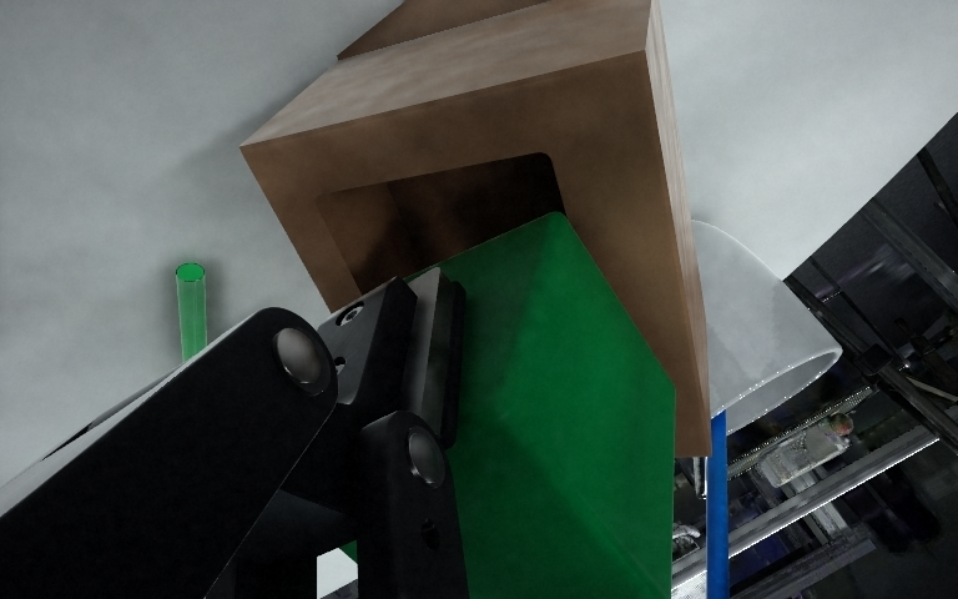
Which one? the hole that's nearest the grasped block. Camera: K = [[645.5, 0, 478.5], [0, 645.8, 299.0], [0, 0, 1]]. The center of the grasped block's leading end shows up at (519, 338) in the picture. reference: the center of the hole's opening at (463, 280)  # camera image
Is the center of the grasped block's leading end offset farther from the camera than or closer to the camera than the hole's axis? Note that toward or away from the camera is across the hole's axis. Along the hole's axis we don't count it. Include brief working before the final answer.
Leading end at (519, 338), hole at (463, 280)
Gap along the axis ≈ 3.1 mm
Pushed straight in, it lands at (522, 329)
Its miss has a component of 26.5 px farther from the camera
Scale that way ≈ 3.47 px/mm
Offset = 26.5 / 3.47 = 7.6 mm
Answer: Farther

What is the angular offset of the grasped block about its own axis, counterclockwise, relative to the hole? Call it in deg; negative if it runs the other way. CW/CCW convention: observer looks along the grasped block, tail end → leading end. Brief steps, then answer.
Across its leading end, its midline runs from (432, 368) to (624, 303)
Matched to the hole, that would run from (418, 346) to (636, 329)
So it's rolled about 17° counterclockwise
Answer: 17

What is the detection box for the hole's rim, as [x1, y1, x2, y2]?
[311, 150, 605, 373]

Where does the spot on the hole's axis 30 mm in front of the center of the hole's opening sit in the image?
(420, 381)

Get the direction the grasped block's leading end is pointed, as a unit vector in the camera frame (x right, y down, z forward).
[0.24, -0.62, 0.75]

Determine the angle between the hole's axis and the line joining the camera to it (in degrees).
40

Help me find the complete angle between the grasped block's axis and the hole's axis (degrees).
0
